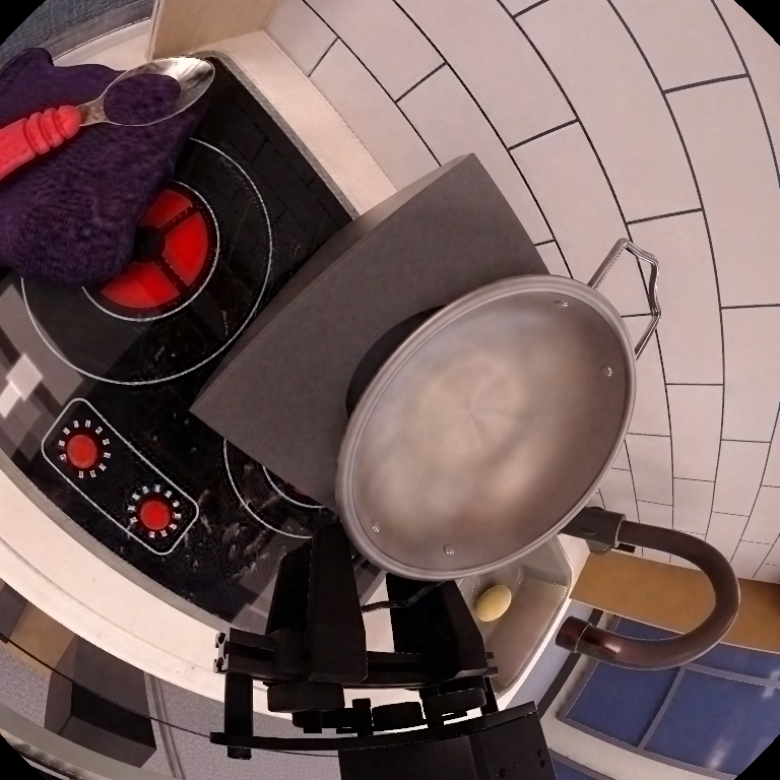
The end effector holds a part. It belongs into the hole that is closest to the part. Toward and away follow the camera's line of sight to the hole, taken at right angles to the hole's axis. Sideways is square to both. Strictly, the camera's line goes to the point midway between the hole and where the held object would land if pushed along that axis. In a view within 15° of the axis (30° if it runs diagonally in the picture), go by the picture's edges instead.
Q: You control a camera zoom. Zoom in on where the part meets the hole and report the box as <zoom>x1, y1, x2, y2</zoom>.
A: <zoom>240, 130, 680, 570</zoom>
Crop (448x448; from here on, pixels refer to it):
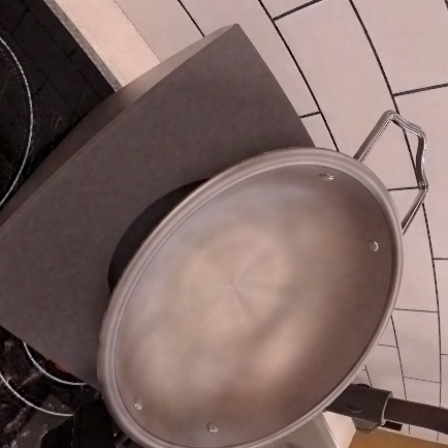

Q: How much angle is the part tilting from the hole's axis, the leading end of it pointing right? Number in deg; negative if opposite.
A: -11

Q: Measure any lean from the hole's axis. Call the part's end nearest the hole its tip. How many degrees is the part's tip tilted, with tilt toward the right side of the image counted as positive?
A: -11°

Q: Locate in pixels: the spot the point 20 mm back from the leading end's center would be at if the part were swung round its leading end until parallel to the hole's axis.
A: (253, 325)

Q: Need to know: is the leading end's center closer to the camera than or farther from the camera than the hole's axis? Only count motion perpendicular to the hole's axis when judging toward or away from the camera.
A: Closer

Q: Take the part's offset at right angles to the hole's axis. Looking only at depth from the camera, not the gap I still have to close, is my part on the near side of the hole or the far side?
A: It's on the near side.

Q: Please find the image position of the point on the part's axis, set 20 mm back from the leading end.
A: (264, 317)

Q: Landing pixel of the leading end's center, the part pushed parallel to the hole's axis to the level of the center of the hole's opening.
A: (227, 275)

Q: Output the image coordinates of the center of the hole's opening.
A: (219, 283)

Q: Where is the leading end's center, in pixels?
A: (232, 286)

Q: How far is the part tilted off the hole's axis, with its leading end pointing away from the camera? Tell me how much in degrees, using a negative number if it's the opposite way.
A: +1
